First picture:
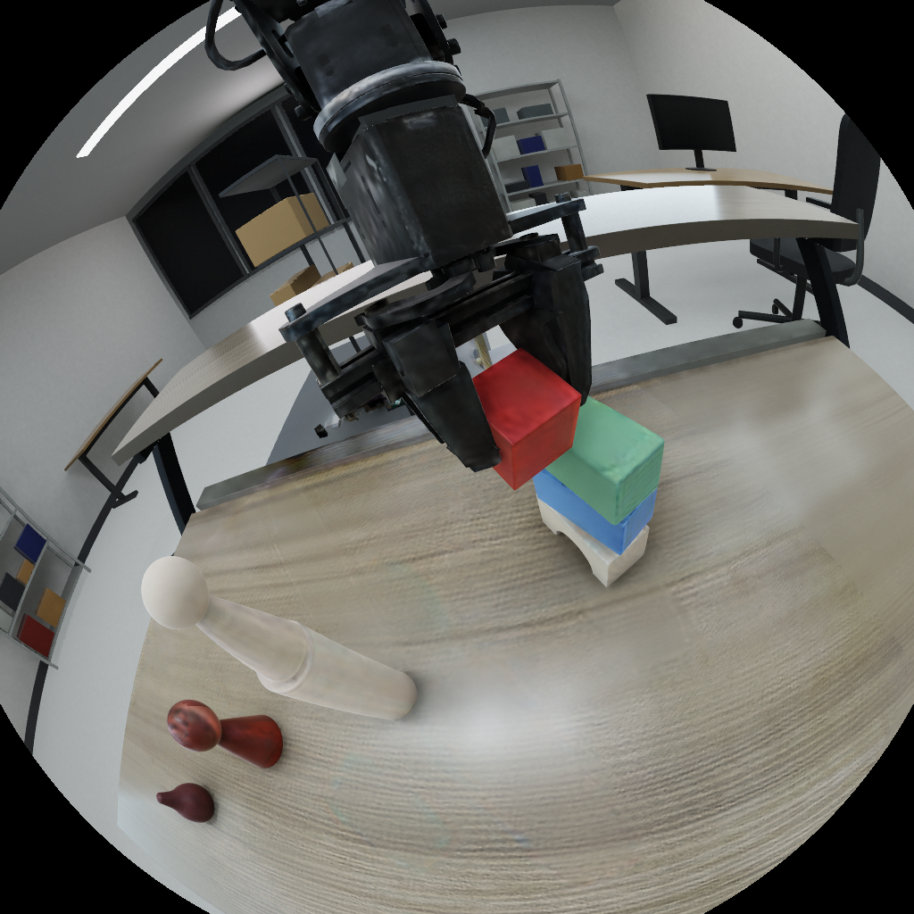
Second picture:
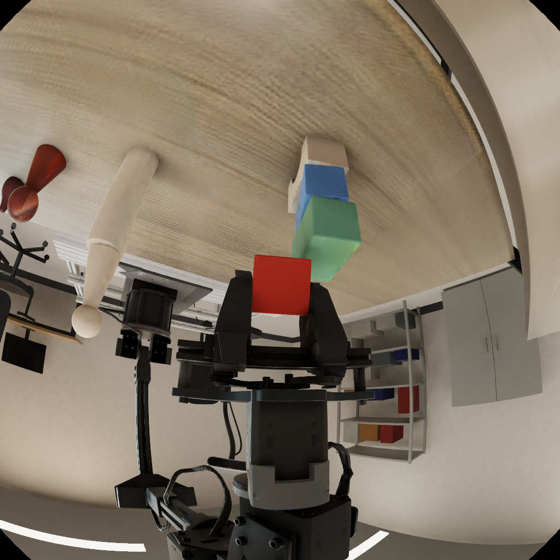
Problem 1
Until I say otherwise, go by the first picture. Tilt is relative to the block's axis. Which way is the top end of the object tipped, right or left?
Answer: It's tipped right.

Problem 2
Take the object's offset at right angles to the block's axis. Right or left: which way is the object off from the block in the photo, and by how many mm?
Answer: Left, 27.6 mm

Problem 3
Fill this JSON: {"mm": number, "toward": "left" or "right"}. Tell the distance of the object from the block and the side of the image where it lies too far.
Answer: {"mm": 27.6, "toward": "left"}

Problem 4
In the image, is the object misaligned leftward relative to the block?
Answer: Yes

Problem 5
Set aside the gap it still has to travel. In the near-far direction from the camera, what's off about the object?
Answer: It's too near the camera.

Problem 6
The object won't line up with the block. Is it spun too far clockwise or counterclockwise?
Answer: It's spun 2° too far counterclockwise.

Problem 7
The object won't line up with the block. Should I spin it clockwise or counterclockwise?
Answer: Spin it 2° clockwise.

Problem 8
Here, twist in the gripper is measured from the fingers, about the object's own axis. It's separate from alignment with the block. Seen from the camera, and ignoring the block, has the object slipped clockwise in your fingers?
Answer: No

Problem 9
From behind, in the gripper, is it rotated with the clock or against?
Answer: against

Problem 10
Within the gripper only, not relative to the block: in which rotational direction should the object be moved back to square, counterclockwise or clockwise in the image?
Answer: Clockwise

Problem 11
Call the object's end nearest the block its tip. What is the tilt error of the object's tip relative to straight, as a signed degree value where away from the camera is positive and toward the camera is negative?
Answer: +13°
